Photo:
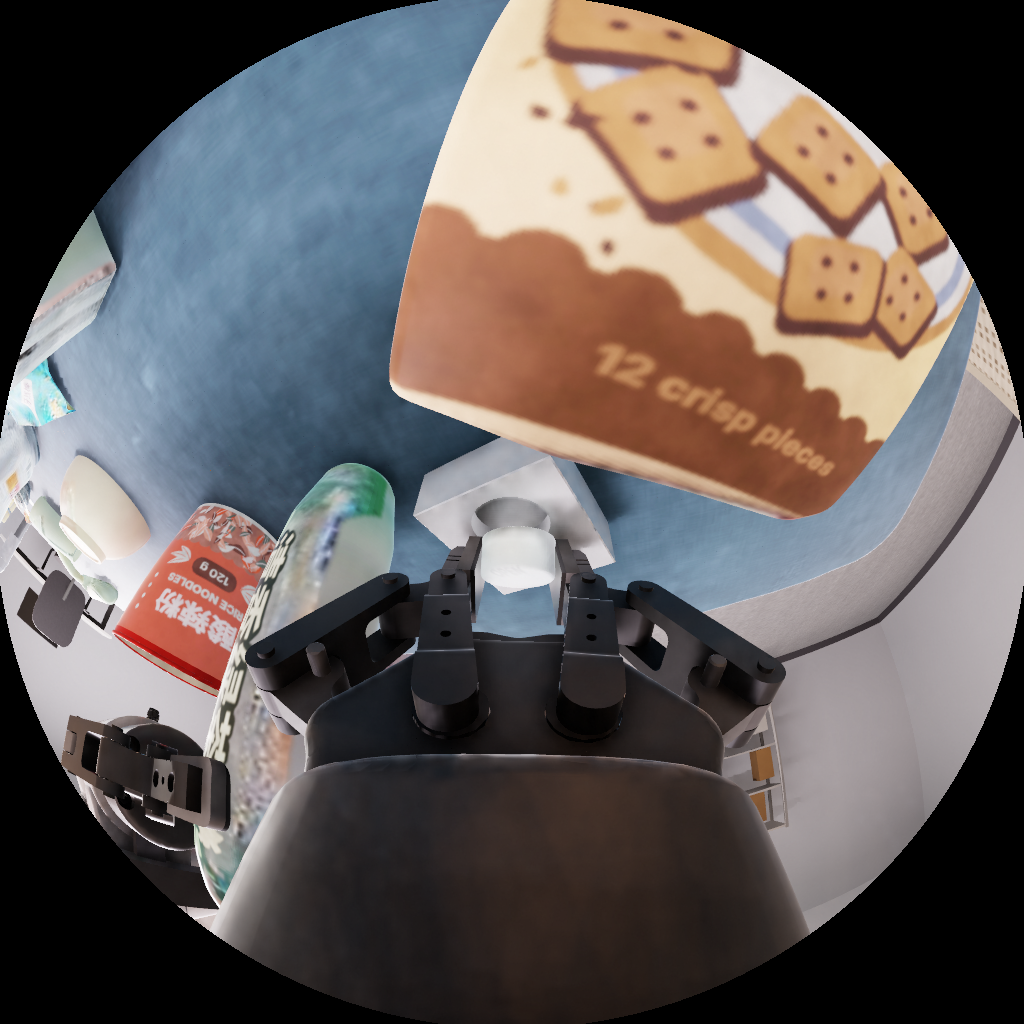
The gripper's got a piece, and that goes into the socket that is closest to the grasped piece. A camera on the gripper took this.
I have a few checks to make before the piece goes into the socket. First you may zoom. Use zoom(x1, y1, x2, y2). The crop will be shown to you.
zoom(400, 440, 590, 630)
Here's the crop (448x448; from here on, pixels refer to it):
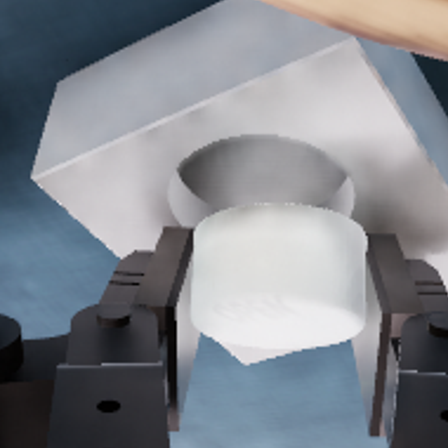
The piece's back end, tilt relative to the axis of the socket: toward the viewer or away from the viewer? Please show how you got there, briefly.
If it were straight, the piece would be seen about 52° from end-on
It's seen about 68° from end-on
Its back end leans 68 - 52 = 16° away from the viewer, so its leading end points toward the viewer
Answer: away
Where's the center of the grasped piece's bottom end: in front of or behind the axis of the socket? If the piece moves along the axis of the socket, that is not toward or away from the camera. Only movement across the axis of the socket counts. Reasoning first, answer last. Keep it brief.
Leading end at x=280, y=238, socket at x=261, y=200
Gap along the axis ≈ 6.3 mm
Pushed straight in, it lands at x=280, y=211
Its miss has a component of 10.6 px away from the viewer
Scale that way ≈ 3.58 px/mm
Offset = 10.6 / 3.58 = 3.0 mm
Answer: behind
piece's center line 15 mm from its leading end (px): x=278, y=319
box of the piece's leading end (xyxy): [194, 202, 366, 268]
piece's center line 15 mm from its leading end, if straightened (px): x=279, y=309
